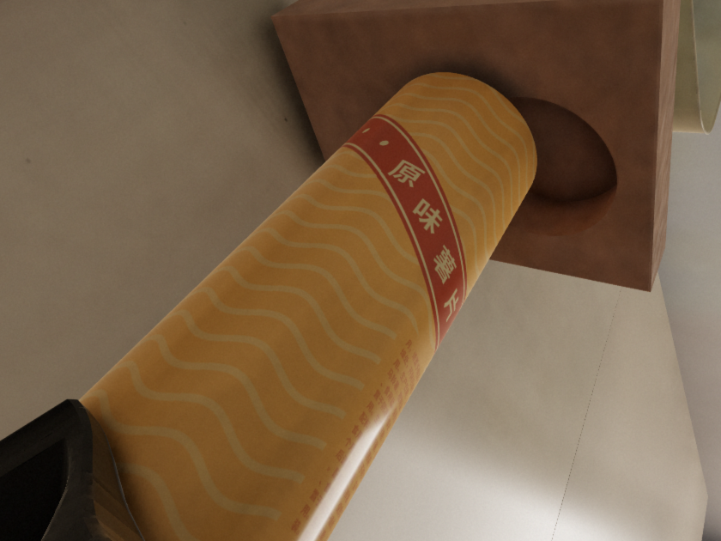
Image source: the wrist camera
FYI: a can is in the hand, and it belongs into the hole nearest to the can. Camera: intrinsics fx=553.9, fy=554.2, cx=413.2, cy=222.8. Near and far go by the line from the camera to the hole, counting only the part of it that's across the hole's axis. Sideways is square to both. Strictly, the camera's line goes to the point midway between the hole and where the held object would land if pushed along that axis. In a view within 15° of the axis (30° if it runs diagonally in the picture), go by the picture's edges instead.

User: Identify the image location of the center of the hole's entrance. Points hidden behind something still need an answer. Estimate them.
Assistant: [532, 171]
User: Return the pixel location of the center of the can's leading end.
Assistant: [458, 147]
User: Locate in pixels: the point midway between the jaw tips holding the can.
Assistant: [148, 529]
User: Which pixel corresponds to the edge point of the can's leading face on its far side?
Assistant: [429, 194]
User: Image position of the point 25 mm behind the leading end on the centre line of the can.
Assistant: [431, 182]
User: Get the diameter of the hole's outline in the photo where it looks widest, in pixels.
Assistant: 167
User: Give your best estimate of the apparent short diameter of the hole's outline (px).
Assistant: 129
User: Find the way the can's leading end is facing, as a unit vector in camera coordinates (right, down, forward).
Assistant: [0.46, -0.62, 0.64]
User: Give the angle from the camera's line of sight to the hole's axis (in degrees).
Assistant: 41
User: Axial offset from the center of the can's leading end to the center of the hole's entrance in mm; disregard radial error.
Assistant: 8.0 mm
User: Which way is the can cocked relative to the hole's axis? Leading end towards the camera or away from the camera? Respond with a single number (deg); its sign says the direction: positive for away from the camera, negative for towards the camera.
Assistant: 1
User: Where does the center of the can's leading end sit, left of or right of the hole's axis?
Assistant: left
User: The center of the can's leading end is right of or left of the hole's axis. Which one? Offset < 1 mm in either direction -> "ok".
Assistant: left
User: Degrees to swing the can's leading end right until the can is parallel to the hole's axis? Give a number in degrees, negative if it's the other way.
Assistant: 1
